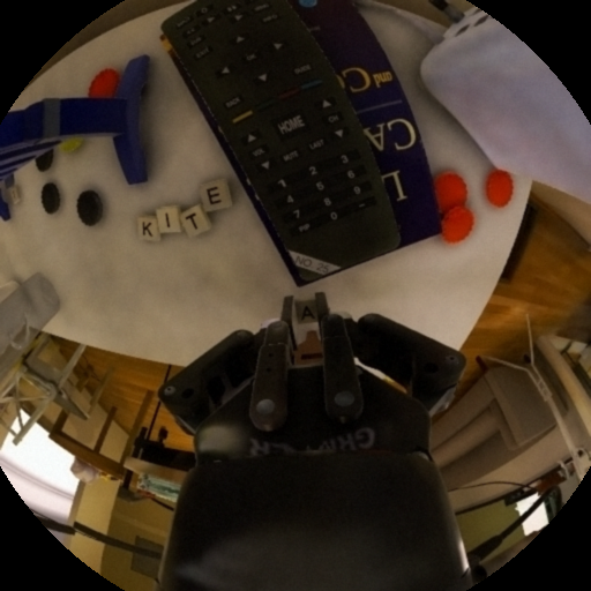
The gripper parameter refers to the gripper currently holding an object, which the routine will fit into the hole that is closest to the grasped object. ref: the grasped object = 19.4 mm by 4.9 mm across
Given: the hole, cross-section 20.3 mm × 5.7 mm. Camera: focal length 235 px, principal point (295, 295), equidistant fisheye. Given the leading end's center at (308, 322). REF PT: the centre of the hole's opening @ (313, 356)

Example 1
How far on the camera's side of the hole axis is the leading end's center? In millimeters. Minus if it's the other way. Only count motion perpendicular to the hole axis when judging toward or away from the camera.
-4
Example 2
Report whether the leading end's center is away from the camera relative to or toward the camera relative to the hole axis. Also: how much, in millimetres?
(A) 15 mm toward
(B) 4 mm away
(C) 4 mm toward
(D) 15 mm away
B
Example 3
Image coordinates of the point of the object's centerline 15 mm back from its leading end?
(306, 304)
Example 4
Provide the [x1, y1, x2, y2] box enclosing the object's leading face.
[295, 318, 321, 325]
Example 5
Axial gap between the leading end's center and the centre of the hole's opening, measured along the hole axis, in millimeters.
34 mm
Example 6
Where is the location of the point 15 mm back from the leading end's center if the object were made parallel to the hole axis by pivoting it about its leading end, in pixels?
(306, 305)
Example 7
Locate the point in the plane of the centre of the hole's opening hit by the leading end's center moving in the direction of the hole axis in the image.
(312, 352)
